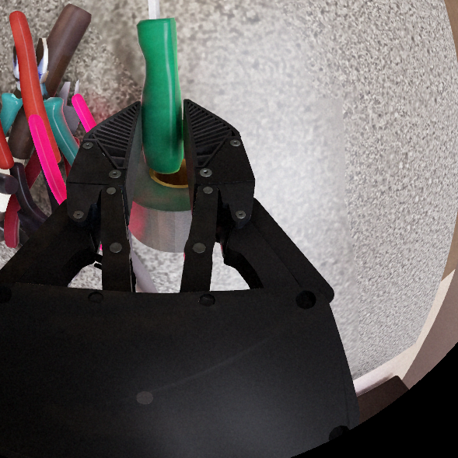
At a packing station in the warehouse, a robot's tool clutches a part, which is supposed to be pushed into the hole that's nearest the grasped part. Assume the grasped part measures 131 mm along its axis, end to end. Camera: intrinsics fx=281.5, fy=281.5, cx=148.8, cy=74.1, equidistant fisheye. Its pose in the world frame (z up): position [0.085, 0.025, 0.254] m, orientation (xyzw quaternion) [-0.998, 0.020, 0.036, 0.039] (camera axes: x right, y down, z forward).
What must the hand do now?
Swing the part's tail end 5.6° toward the camera, pivoting on its leading end. Move the part 6.5 mm right. Then slide it straight in.

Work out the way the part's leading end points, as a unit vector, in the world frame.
[0.01, -0.95, -0.30]

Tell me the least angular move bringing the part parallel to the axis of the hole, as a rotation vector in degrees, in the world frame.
[6, 0, -1]

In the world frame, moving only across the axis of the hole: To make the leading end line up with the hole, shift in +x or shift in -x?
+x
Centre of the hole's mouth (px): [176, 171]
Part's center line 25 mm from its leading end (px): [164, 135]
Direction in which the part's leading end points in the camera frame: [0.07, 0.97, 0.22]
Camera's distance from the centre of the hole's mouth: 18.6 cm
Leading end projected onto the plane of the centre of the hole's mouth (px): [166, 172]
